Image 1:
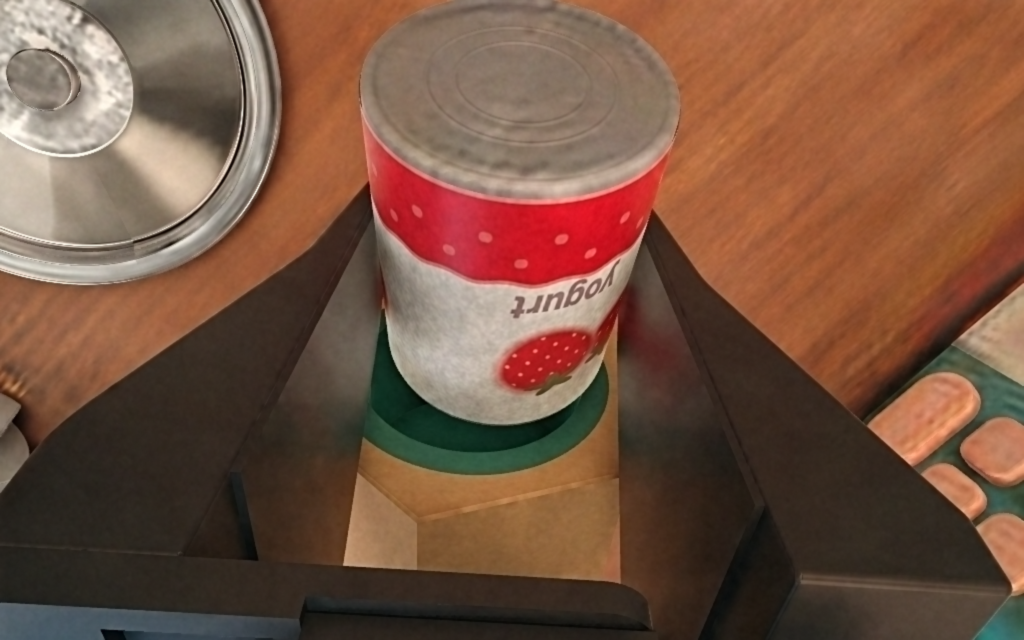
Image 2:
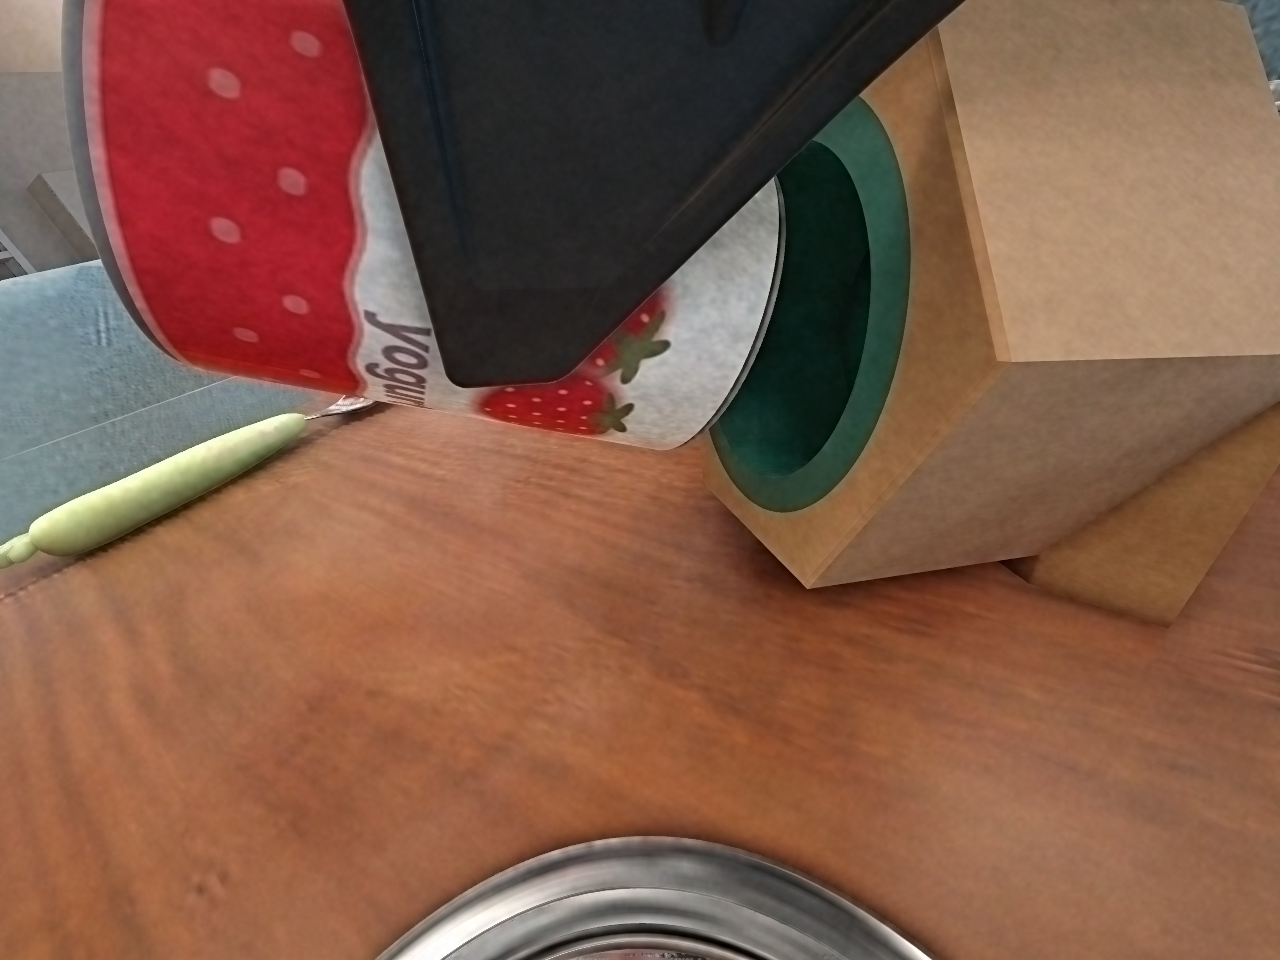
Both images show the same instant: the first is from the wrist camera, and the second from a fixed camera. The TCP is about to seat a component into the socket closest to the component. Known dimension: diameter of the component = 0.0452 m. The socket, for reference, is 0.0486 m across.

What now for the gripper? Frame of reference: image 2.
Swing the component's back end 15° toward the bottom of the picture and 7° to the far side, pivoting on its leading end. Move the component 1.9 mm toward the bottom of the picture and 4.1 mm to the near side. Then guide it straight in.
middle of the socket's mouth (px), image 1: [473, 368]
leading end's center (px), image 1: [497, 331]
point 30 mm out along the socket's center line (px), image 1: [481, 252]
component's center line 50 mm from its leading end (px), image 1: [516, 142]
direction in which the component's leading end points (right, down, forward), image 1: [-0.07, 0.59, 0.80]
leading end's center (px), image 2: [691, 313]
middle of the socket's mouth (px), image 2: [763, 325]
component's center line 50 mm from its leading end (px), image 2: [328, 197]
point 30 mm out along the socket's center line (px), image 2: [575, 326]
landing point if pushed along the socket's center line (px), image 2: [752, 313]
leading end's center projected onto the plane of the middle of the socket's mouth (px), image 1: [494, 370]
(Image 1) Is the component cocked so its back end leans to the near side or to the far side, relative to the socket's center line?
near side
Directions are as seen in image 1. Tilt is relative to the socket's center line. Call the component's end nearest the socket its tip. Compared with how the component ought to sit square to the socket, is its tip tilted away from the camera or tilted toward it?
Away from the camera
